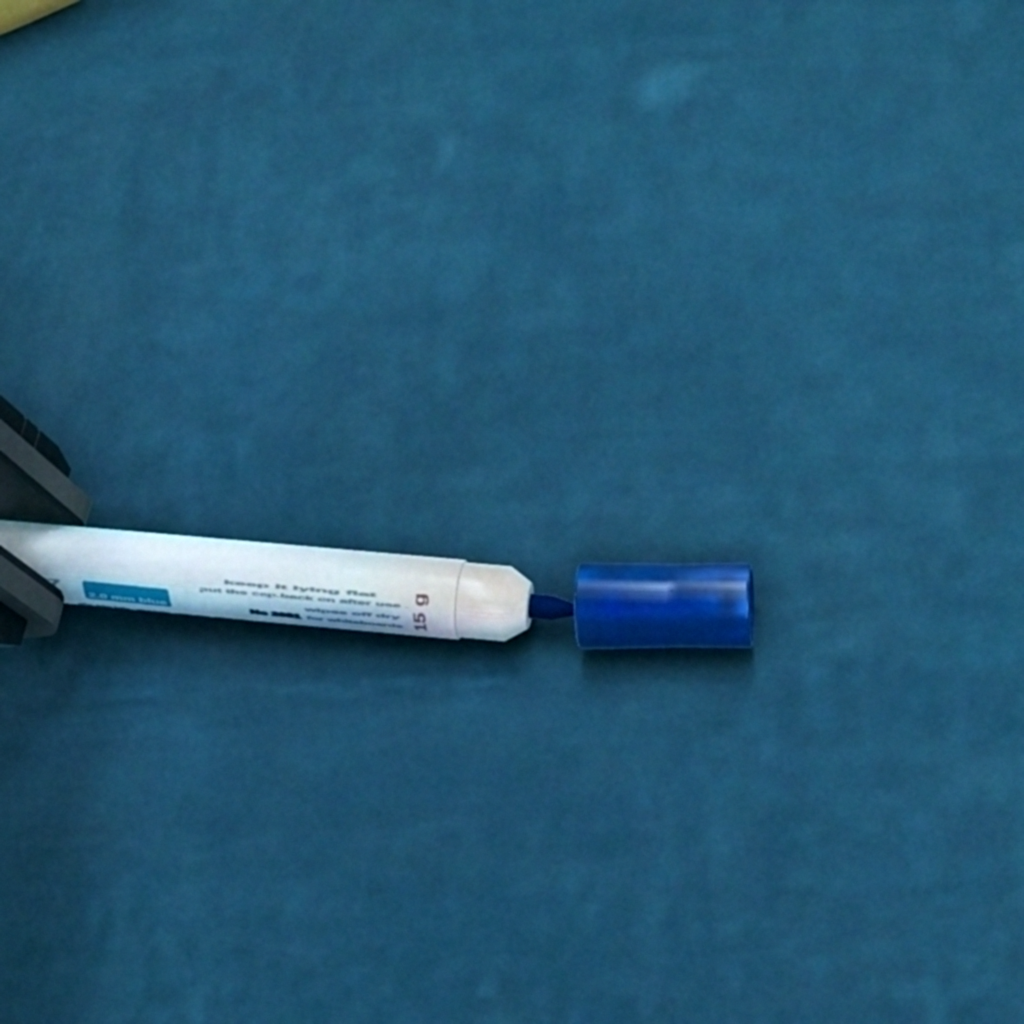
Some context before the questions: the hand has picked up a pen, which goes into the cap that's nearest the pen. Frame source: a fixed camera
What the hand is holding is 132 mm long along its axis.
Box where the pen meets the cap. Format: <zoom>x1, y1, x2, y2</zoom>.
<zoom>400, 510, 600, 710</zoom>
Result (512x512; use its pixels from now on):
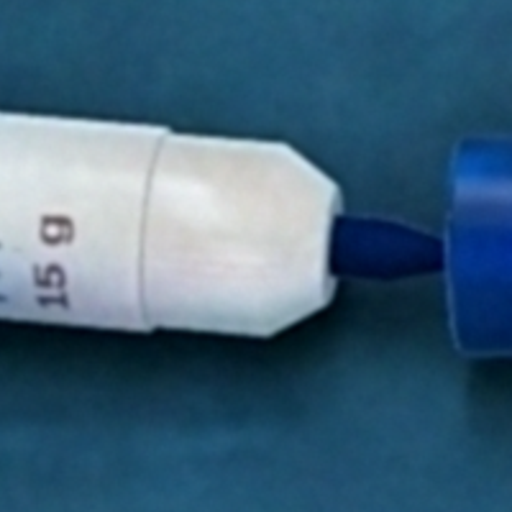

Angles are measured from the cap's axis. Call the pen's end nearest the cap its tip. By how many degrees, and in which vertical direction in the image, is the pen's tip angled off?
5° down

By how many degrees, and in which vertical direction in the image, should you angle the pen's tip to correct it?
5° up
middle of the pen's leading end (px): [448, 255]
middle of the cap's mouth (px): [461, 245]
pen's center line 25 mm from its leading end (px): [90, 223]
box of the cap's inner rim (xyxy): [446, 146, 475, 345]
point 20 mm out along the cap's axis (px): [175, 247]
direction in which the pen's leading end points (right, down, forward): [0.98, 0.08, -0.15]
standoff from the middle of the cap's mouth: 0.9 mm
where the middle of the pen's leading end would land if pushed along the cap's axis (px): [461, 255]
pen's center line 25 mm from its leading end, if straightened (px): [91, 257]
